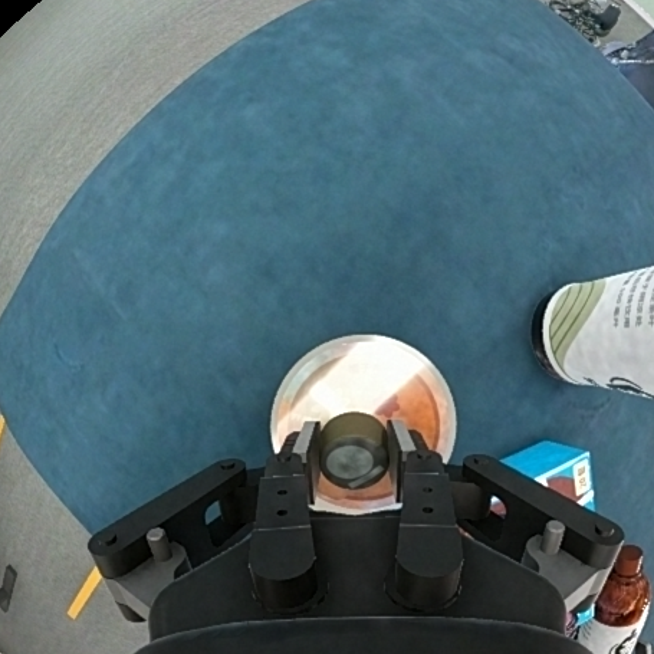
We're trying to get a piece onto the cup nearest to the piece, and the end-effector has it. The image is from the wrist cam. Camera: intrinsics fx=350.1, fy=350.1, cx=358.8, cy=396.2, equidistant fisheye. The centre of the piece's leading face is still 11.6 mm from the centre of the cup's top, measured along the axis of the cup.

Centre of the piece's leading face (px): (353, 440)
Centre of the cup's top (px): (362, 434)
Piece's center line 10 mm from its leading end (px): (354, 453)
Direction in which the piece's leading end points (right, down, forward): [-0.03, -0.48, 0.88]
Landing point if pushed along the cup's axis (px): (353, 433)
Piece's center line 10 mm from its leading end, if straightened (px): (354, 446)
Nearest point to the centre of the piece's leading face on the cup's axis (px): (364, 440)

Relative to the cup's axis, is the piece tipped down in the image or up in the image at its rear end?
Down
